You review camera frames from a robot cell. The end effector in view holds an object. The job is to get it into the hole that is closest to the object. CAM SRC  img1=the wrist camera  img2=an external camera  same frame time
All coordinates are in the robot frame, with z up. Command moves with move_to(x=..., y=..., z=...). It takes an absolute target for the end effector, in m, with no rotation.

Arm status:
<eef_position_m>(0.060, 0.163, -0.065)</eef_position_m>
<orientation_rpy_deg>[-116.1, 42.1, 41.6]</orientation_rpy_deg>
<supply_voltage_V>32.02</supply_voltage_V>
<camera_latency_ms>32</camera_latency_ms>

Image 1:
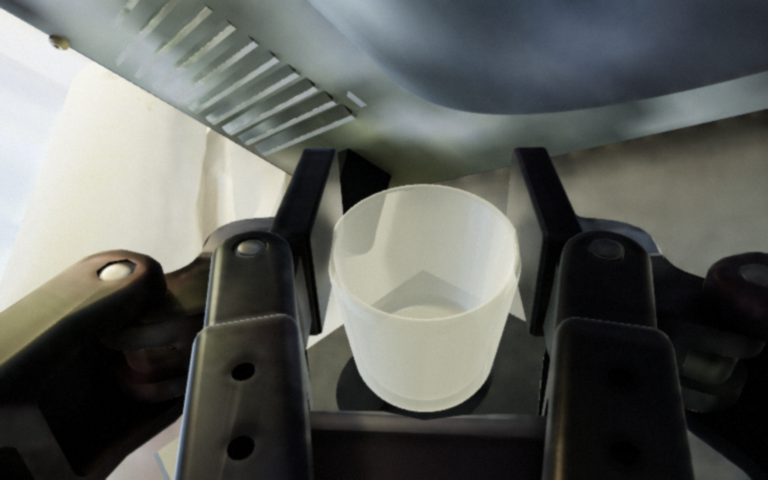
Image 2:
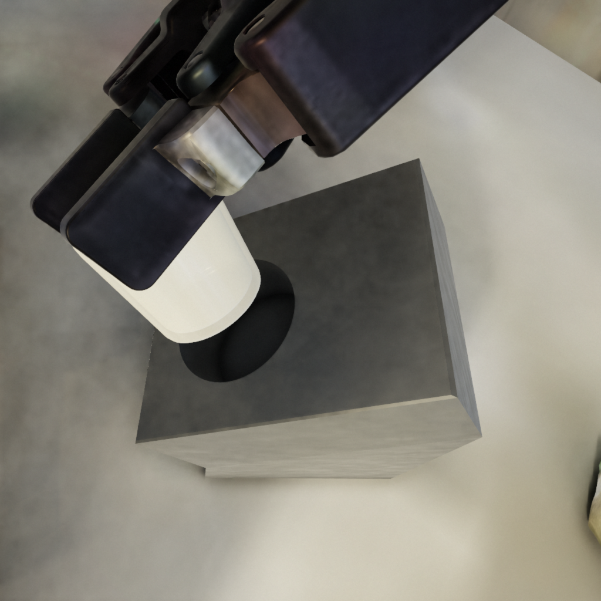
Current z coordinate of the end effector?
-0.065
